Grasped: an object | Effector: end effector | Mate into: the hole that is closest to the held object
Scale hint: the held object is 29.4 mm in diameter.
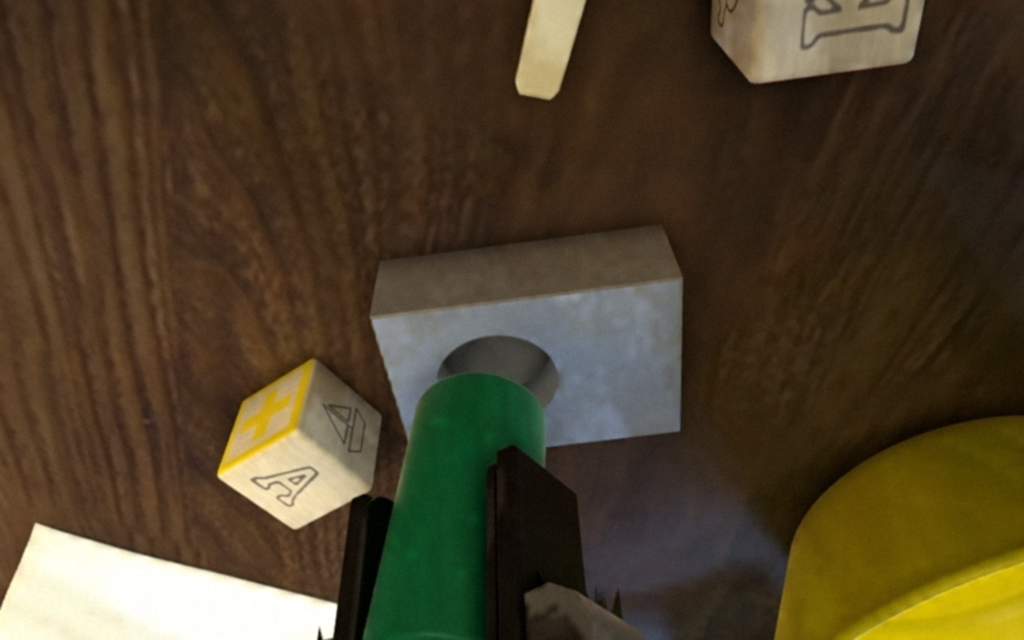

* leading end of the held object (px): [481, 418]
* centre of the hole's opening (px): [497, 382]
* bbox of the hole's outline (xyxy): [436, 335, 557, 425]
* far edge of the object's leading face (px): [482, 462]
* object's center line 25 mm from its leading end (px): [468, 510]
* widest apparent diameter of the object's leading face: 131 px
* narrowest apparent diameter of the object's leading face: 91 px
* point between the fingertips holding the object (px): [455, 504]
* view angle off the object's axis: 46 degrees
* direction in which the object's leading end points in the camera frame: [0.06, -0.62, 0.78]
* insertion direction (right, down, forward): [-0.04, -0.61, 0.79]
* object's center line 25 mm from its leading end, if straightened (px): [482, 509]
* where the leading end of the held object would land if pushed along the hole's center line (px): [480, 362]

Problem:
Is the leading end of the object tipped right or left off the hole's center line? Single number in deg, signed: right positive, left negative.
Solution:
+6

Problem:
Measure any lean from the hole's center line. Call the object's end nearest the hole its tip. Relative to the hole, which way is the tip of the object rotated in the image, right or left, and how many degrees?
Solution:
Right, 6 degrees

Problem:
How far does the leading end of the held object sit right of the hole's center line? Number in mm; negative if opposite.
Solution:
-4.1

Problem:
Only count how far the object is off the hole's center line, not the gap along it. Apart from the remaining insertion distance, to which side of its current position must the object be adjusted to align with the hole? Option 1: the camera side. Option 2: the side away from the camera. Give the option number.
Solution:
2

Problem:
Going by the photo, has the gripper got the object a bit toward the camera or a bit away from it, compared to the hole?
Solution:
A bit toward the camera, 7.0 mm.
